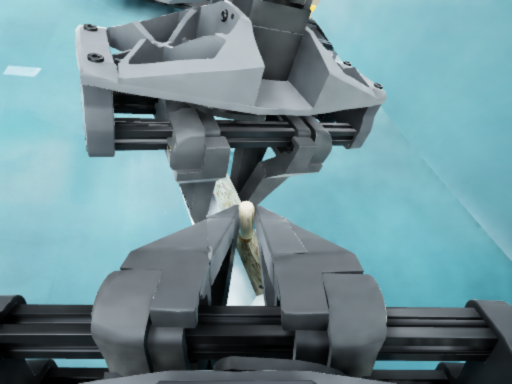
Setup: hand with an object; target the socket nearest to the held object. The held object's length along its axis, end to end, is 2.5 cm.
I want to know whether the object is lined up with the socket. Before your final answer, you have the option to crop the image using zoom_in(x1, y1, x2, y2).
zoom_in(200, 160, 300, 260)
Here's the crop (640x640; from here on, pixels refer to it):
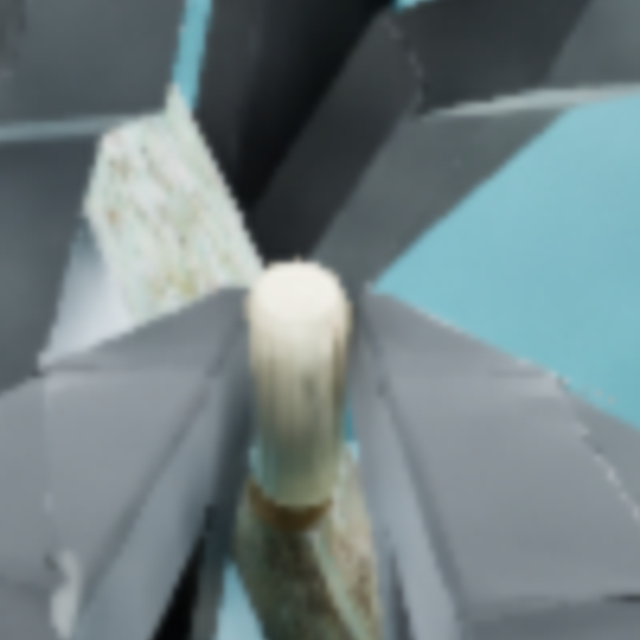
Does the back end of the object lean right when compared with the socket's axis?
no
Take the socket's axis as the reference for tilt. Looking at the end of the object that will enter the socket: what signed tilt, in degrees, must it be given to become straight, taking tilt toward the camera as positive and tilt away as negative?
7°
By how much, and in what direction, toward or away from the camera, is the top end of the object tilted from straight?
7° toward the camera
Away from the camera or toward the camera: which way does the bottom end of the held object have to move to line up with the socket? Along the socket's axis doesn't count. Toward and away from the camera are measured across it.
away
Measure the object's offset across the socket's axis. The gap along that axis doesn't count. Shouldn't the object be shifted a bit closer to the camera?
No
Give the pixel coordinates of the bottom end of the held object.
(298, 480)
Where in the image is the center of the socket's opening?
(289, 493)
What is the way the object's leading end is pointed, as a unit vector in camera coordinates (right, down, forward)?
[-0.02, 0.70, 0.71]
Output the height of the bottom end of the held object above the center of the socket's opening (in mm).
4.3
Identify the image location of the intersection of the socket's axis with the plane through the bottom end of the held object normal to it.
(302, 463)
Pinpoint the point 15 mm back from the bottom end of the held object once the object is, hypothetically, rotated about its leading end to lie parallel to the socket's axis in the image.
(348, 368)
